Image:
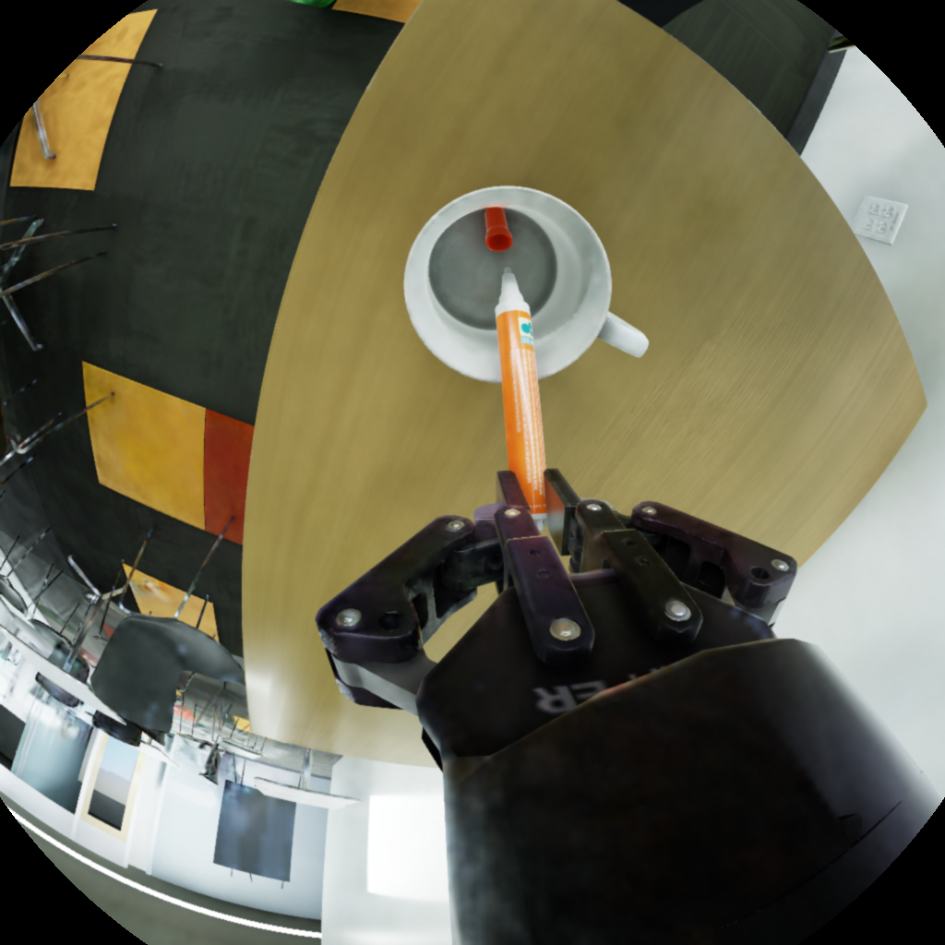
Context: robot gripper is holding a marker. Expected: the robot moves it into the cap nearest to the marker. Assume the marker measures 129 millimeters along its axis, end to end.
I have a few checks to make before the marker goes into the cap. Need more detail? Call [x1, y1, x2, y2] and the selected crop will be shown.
[440, 190, 580, 330]
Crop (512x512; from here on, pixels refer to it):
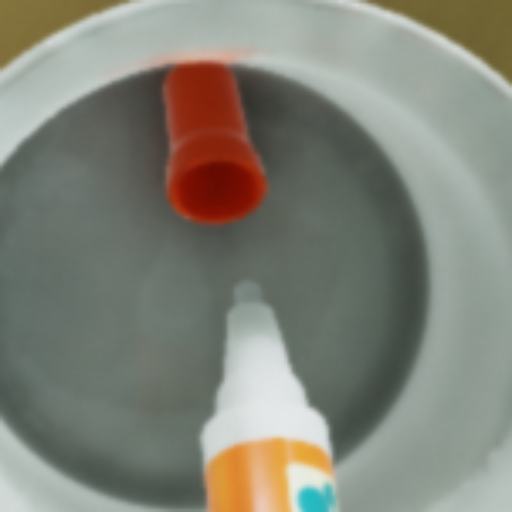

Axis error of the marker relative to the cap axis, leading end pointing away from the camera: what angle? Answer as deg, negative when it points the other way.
-6

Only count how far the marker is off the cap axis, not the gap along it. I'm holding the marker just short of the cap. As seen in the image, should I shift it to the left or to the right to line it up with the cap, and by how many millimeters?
To the left, 2 mm

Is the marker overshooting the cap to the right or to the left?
right

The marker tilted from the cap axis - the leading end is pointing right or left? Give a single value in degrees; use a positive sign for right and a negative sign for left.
+2

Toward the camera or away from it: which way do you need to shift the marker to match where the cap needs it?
Away

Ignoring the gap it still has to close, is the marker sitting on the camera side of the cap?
Yes

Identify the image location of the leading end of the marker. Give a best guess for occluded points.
[246, 285]

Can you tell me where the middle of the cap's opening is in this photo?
[217, 190]

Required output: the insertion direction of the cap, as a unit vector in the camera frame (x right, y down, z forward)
[-0.07, -0.97, 0.23]

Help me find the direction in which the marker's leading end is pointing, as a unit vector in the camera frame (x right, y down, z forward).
[-0.06, -0.99, 0.12]

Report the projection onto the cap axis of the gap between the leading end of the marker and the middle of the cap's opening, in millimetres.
30 mm

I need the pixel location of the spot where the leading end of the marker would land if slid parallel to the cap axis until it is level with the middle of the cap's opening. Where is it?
[224, 149]

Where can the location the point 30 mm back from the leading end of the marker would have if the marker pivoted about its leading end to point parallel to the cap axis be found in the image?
[272, 452]
